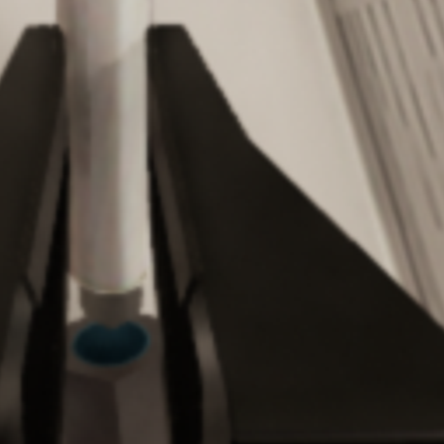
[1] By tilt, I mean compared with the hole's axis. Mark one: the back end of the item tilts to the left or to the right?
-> right

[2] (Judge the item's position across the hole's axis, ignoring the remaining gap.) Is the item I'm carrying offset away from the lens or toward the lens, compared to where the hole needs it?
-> It's offset away from the lens.

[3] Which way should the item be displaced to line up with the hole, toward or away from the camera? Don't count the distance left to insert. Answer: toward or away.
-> toward

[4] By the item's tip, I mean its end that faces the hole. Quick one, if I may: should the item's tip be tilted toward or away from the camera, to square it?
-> Toward
